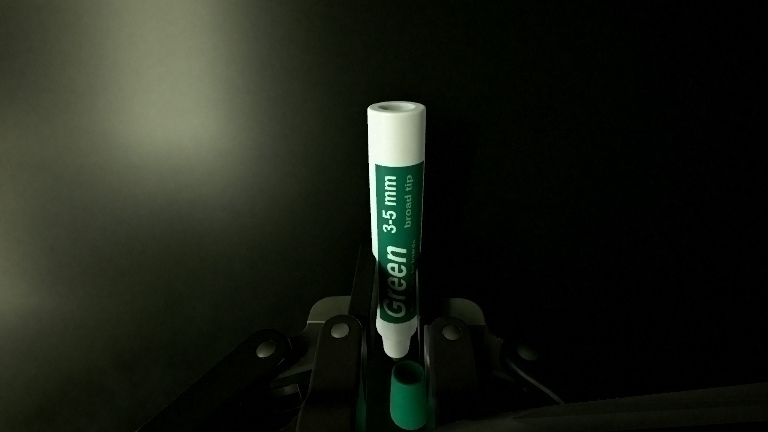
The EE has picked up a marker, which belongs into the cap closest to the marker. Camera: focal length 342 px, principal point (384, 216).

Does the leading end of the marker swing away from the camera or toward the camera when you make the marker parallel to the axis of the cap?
Toward
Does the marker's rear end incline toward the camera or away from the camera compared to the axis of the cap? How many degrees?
Toward, 11°
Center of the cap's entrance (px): (408, 372)
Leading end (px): (396, 358)
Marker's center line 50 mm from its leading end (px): (396, 271)
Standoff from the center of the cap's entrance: 7.2 mm
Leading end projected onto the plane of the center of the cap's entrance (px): (396, 371)
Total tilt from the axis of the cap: 11°
